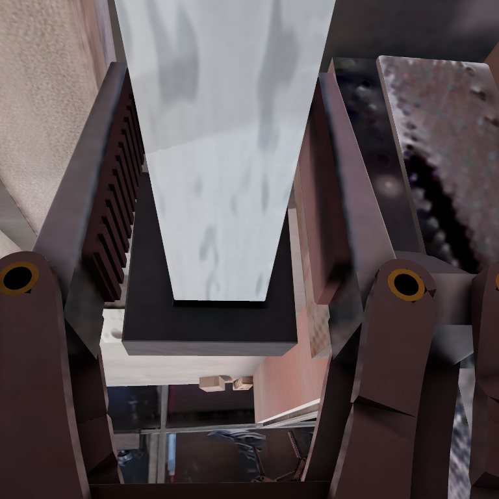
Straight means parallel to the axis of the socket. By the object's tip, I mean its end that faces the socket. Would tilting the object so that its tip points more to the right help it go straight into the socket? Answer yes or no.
no

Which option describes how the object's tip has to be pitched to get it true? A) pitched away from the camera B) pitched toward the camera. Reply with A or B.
A
